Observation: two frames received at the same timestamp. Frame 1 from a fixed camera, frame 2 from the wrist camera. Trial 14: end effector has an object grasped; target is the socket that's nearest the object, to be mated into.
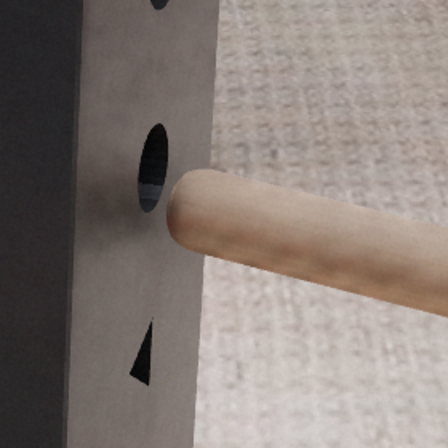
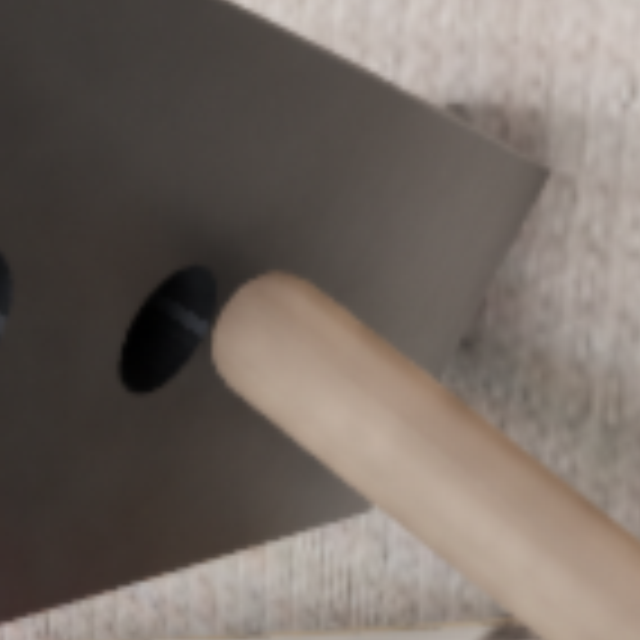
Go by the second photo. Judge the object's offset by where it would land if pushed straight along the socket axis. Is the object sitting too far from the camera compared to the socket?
Yes
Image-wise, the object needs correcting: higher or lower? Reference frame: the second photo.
Lower
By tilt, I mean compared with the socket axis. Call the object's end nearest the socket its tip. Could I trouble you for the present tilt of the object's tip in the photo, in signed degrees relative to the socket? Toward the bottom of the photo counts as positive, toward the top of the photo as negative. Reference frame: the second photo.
-5°
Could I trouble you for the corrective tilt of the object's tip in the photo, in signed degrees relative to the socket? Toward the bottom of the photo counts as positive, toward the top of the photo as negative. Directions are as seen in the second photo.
+5°
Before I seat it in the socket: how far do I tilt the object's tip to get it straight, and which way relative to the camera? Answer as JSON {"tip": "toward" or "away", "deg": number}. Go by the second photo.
{"tip": "away", "deg": 5}
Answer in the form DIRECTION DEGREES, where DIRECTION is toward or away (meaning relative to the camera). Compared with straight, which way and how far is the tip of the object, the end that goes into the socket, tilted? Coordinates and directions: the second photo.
toward 5
